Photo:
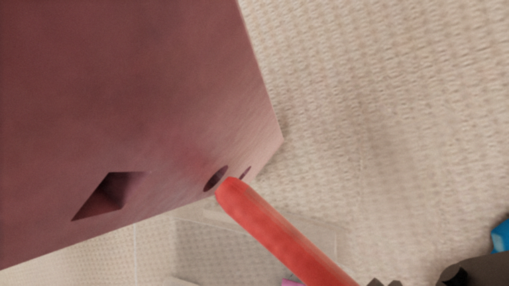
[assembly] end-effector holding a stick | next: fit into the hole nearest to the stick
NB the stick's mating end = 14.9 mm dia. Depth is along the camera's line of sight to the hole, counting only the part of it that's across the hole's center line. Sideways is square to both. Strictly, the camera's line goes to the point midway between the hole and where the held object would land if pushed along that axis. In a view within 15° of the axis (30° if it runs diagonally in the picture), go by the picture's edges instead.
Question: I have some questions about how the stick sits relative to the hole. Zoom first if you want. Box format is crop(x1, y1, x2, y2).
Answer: crop(170, 116, 340, 286)
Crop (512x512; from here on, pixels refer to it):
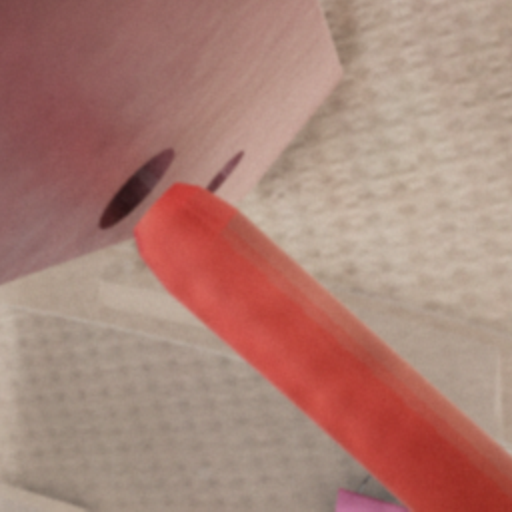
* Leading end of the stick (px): (155, 205)
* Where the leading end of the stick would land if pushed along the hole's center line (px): (133, 185)
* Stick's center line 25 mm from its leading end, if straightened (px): (290, 329)
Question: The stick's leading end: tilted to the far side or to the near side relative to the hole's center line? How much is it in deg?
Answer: Near side, 7°
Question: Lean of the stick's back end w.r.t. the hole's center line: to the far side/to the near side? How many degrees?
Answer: Far side, 7°
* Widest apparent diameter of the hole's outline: 108 px
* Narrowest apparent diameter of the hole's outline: 25 px
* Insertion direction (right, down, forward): [-0.76, -0.62, 0.21]
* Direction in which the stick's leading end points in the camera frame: [-0.74, -0.66, 0.10]
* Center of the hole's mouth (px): (138, 188)
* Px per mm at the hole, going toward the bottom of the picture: 6.9
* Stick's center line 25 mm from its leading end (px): (287, 328)
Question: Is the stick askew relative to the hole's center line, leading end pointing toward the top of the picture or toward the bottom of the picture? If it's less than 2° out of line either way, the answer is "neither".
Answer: neither
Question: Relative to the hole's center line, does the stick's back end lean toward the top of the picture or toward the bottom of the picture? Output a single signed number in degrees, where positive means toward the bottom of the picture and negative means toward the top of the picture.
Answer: 1
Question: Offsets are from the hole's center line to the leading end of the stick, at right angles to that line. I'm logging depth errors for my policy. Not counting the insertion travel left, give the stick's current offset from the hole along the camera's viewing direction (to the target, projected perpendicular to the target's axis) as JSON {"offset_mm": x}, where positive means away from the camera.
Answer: {"offset_mm": -4}
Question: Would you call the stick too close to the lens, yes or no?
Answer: Yes
